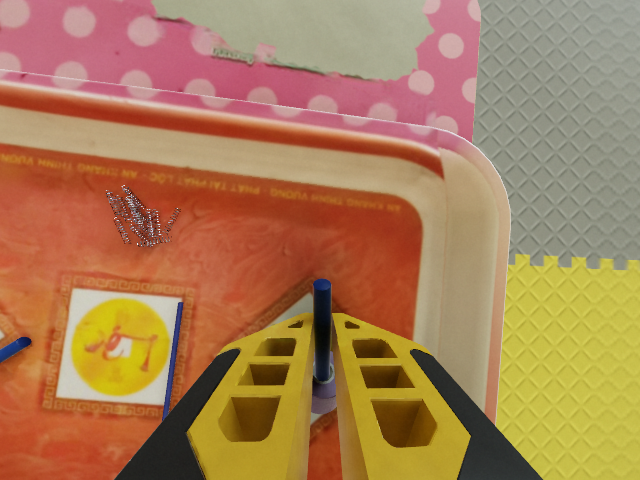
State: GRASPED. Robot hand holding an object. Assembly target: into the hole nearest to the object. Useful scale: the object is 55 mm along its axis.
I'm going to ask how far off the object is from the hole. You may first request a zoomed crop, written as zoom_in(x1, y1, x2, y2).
zoom_in(260, 320, 360, 420)
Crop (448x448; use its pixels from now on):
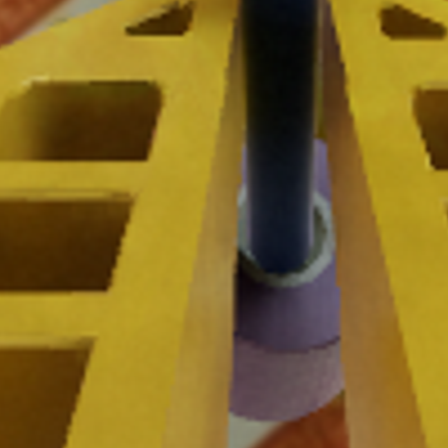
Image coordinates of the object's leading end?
[280, 242]
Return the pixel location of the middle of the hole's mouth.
[280, 227]
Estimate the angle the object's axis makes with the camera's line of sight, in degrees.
30°
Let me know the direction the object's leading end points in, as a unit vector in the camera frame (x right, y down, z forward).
[0.01, 0.88, 0.48]
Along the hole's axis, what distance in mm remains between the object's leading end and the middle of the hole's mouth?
1.6 mm
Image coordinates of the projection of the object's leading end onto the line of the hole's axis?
[282, 219]
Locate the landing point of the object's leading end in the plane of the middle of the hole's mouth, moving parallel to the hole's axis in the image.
[278, 250]
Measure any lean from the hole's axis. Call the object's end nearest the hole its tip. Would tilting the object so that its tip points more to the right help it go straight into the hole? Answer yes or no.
no
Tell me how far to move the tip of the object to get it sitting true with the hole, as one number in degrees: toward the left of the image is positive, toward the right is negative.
7°
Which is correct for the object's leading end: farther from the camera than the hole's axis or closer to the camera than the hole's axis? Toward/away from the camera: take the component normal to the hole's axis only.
closer
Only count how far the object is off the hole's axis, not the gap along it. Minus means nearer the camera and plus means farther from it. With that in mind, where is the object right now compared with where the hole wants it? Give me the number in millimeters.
-2.5 mm
